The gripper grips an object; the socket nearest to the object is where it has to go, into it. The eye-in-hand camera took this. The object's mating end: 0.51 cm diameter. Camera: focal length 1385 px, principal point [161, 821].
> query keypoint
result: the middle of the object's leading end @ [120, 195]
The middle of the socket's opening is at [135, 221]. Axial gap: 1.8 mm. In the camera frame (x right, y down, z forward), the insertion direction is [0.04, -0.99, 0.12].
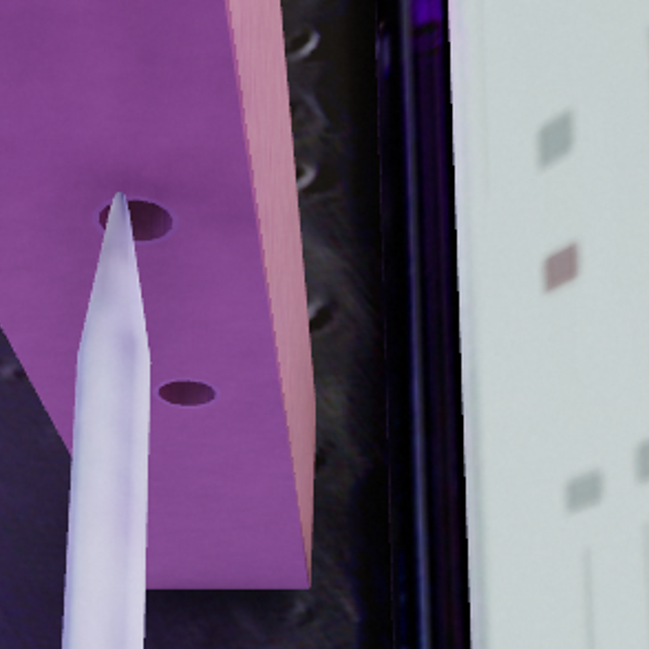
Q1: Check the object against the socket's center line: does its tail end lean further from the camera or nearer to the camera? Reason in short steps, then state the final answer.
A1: If it were straight, the object would be seen about 59° from end-on
It's seen about 44° from end-on
Its tail end leans 59 - 44 = 15° nearer to the camera, so its leading end points further from the camera
Answer: Nearer
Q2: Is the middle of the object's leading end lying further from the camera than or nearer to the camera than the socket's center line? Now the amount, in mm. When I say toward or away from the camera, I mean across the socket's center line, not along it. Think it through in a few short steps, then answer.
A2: Leading end at [120, 195], socket at [135, 221]
Gap along the axis ≈ 1.8 mm
Pushed straight in, it lands at [121, 176]
Its miss has a component of 43.1 px nearer to the camera
Scale that way ≈ 6.11 px/mm
Offset = 43.1 / 6.11 = 7.1 mm
Answer: 7.1 mm nearer
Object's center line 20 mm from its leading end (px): [113, 374]
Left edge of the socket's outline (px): [98, 218]
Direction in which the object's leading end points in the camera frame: [0.02, -0.93, 0.38]
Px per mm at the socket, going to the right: 10.5
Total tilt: 15 degrees
